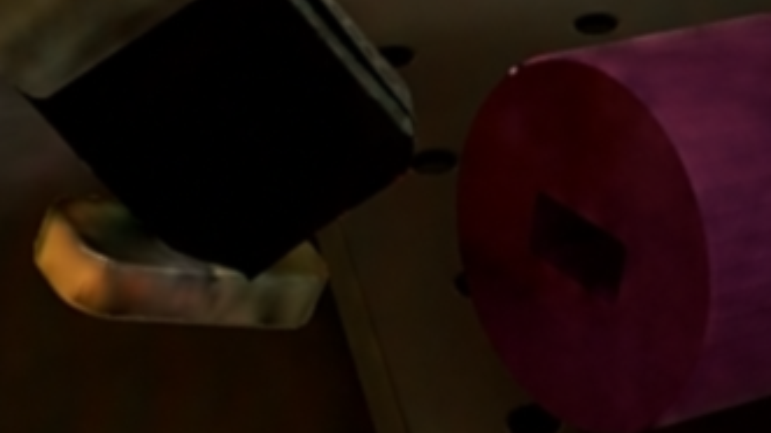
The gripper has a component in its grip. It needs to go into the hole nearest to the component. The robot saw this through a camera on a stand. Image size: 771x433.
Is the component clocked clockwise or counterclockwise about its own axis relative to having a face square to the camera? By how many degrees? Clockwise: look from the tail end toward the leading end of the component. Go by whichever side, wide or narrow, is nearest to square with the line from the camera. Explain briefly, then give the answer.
Across its leading end, its midline runs from [291, 296] to [314, 245]
Square to the camera, that would run from [300, 301] to [305, 240]
So it's rolled about 31° clockwise
Answer: Clockwise, 31°

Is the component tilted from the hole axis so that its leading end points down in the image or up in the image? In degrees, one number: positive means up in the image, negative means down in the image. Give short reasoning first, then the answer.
Leading end at [302, 271]
20 mm back along its center line: [112, 257]
If it were straight, that would be at [110, 315]
The difference has a component of 55.7 px up in the image
At about 11.87 px/mm, that's 55.7 / 11.87 = 4.7 mm
Its tail end leans asin(4.7 / 20) = 14° that way, so its leading end points down in the image
Answer: -14

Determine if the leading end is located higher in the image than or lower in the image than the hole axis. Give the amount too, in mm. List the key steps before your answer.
Leading end at [302, 271], hole at [576, 247]
Gap along the axis ≈ 27.2 mm
Pushed straight in, it lands at [541, 216]
Its miss has a component of 38.0 px up in the image
Scale that way ≈ 10.84 px/mm
Offset = 38.0 / 10.84 = 3.5 mm
Answer: Higher, 3.5 mm

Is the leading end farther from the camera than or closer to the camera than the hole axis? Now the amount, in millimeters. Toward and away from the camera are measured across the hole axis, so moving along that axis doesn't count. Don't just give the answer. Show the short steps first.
Leading end at [302, 271], hole at [576, 247]
Gap along the axis ≈ 27.2 mm
Pushed straight in, it lands at [541, 216]
Its miss has a component of 27.1 px farther from the camera
Scale that way ≈ 6.88 px/mm
Offset = 27.1 / 6.88 = 3.9 mm
Answer: Farther, 3.9 mm

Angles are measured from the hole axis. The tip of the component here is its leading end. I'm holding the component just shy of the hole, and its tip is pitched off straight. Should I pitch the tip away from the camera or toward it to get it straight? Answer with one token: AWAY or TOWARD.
TOWARD

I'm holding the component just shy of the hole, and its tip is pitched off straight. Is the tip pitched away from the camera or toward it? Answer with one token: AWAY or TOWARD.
AWAY

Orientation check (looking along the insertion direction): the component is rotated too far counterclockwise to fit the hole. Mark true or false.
False
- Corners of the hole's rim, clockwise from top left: [537, 187], [627, 245], [616, 308], [527, 249]
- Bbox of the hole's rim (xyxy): [527, 187, 627, 308]
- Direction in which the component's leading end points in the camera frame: [0.83, 0.06, 0.55]
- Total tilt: 14°
